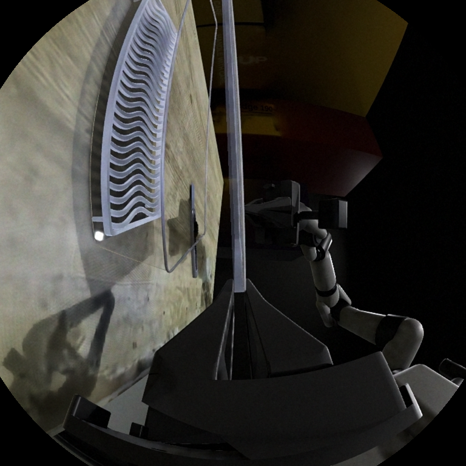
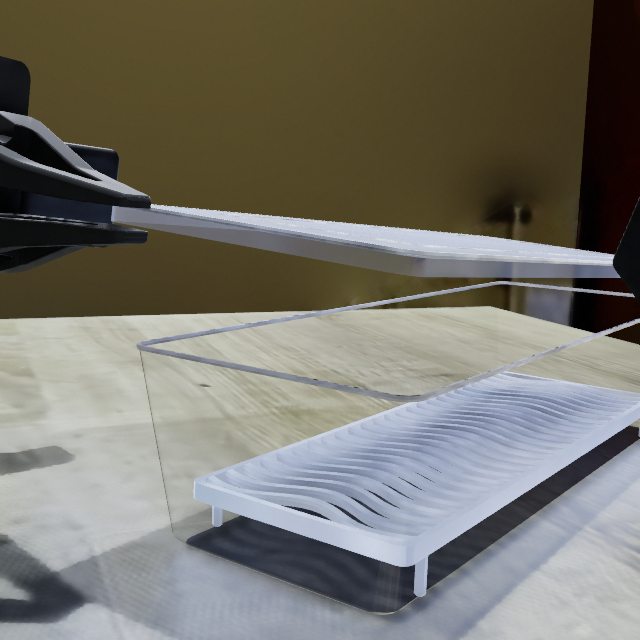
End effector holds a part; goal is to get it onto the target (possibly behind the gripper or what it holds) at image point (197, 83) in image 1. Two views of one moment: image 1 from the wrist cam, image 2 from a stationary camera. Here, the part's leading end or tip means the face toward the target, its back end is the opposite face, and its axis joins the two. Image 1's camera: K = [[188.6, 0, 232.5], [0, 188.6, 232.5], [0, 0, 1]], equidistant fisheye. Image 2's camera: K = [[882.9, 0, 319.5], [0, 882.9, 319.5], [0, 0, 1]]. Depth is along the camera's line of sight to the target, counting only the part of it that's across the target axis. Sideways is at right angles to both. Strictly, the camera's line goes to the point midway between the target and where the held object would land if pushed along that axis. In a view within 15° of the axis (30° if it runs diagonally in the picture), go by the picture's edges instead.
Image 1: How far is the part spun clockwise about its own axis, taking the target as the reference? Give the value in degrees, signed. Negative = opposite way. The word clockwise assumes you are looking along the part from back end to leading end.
-1

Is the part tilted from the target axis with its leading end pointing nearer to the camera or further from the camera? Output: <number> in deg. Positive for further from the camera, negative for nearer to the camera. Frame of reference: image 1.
-6

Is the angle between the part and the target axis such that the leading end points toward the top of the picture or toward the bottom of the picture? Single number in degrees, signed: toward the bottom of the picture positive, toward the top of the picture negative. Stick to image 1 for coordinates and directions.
1

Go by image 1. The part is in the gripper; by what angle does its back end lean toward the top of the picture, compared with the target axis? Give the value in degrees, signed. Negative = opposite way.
1

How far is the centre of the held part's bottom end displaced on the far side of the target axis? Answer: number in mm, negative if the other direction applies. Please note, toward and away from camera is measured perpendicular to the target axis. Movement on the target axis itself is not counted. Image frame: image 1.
-4.2

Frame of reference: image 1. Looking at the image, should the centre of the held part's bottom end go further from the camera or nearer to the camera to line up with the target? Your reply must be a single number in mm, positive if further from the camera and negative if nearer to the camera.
4.2

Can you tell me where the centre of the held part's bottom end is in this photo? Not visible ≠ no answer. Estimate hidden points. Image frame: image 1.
(227, 80)

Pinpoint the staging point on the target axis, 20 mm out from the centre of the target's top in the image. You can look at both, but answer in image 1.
(221, 81)

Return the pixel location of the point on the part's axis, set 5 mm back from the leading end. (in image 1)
(233, 79)

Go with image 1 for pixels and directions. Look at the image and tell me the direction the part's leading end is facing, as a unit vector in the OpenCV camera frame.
[-1.00, 0.04, 0.02]

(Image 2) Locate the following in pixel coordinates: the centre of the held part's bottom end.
(467, 256)

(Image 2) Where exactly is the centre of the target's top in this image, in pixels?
(474, 317)

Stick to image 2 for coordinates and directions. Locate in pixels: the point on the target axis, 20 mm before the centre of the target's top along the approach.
(477, 268)

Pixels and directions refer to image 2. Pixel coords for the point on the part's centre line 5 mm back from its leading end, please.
(469, 243)

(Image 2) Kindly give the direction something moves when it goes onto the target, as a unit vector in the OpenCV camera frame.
[-0.03, 0.99, 0.16]

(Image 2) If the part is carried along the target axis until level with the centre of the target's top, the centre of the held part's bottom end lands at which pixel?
(463, 316)

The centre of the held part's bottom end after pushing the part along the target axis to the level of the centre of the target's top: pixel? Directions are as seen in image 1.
(196, 82)
